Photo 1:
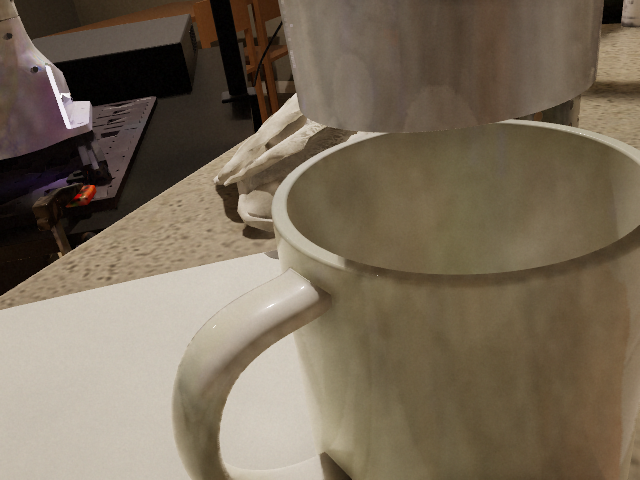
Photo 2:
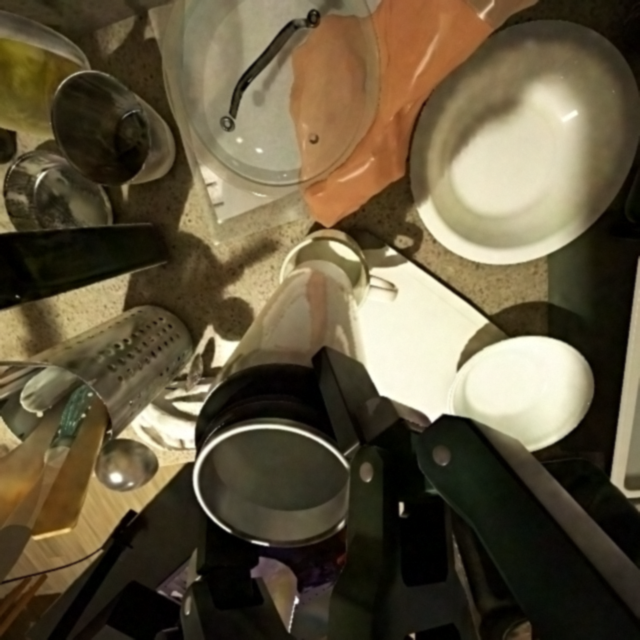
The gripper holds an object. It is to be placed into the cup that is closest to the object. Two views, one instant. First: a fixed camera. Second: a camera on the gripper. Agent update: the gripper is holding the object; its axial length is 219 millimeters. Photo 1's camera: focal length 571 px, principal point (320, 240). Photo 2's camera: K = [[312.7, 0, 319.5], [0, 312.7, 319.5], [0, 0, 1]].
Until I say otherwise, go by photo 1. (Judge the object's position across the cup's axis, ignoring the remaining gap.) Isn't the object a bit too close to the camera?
No
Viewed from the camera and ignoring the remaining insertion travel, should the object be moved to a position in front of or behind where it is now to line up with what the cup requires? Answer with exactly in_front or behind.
in_front
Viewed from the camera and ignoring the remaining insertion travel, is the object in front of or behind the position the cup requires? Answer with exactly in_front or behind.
behind
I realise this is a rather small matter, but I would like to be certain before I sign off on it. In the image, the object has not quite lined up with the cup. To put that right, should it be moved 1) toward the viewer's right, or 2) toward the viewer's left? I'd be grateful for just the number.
1
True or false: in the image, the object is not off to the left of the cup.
False
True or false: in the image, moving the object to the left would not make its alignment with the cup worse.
False
